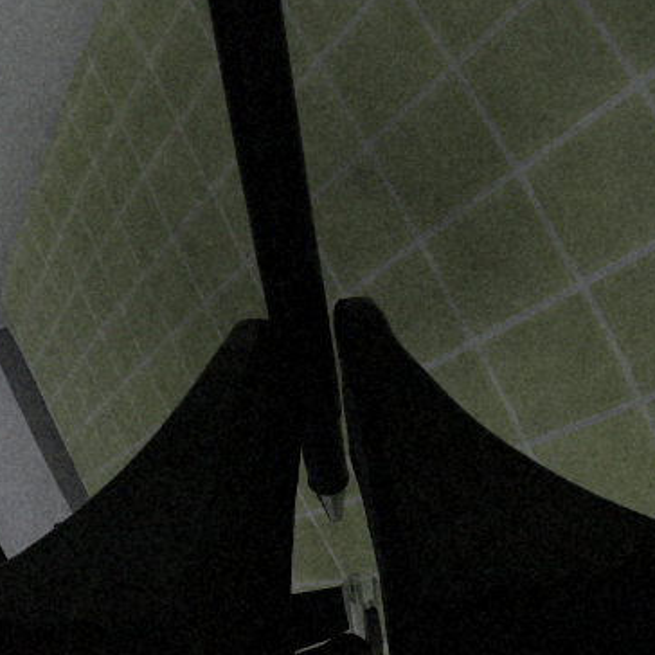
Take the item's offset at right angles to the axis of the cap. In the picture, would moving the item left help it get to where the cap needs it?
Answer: No
